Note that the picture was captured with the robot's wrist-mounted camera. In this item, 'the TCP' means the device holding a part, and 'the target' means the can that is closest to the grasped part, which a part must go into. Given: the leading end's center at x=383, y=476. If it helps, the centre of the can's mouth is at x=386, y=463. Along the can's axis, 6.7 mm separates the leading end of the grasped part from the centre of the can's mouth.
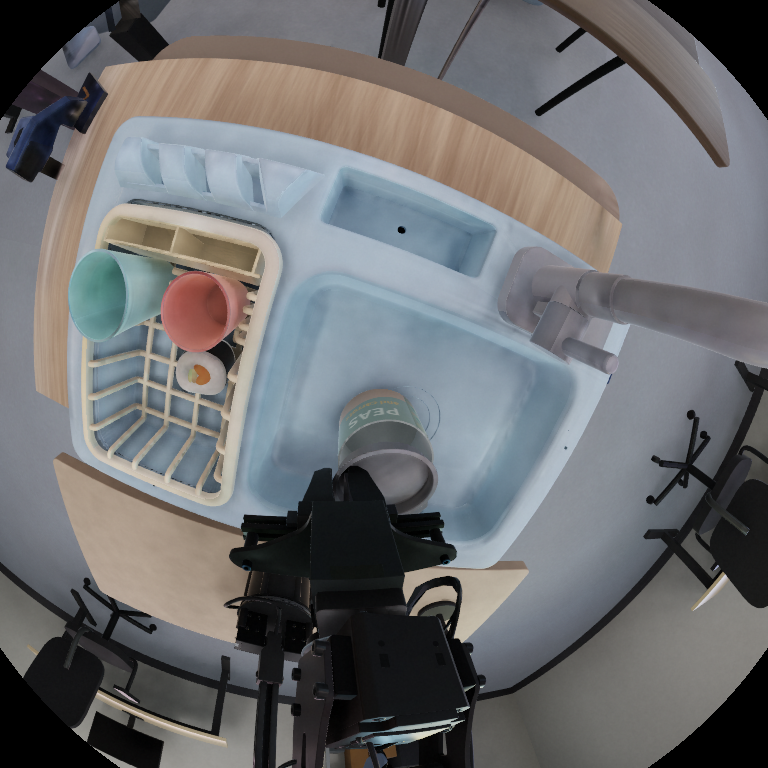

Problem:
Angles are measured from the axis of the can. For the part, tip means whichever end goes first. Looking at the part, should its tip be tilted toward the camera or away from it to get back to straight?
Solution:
away

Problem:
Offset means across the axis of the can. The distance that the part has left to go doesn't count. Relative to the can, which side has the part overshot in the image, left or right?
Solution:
Left

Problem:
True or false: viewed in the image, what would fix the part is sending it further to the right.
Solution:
True

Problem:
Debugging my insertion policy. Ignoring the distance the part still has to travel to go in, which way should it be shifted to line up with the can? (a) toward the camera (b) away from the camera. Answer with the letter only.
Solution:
a

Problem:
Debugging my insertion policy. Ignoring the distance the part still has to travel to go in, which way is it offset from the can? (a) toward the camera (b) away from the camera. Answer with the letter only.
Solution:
b
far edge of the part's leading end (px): x=389, y=504
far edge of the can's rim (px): x=392, y=498
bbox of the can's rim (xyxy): [339, 421, 431, 498]
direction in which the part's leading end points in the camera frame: [-0.13, -0.51, 0.85]
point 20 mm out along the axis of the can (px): x=389, y=481
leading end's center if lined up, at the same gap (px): x=387, y=468
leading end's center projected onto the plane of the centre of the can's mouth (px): x=382, y=470
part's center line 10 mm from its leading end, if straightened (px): x=385, y=485
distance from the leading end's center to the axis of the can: 6.3 mm
